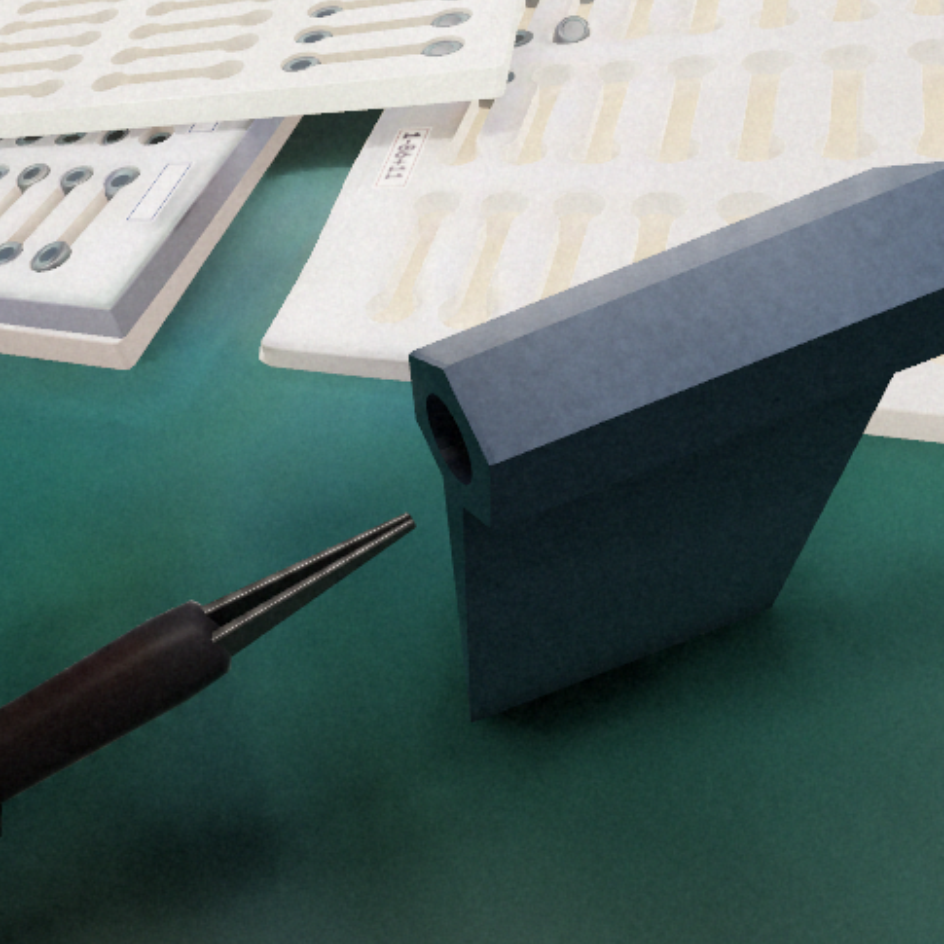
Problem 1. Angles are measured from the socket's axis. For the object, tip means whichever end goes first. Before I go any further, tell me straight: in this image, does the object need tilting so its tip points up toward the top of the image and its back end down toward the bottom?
No
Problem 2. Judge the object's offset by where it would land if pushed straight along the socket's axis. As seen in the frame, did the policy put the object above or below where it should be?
Below
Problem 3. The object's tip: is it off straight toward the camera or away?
Toward, by 11°.
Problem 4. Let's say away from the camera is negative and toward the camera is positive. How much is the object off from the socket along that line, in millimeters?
-1.9 mm
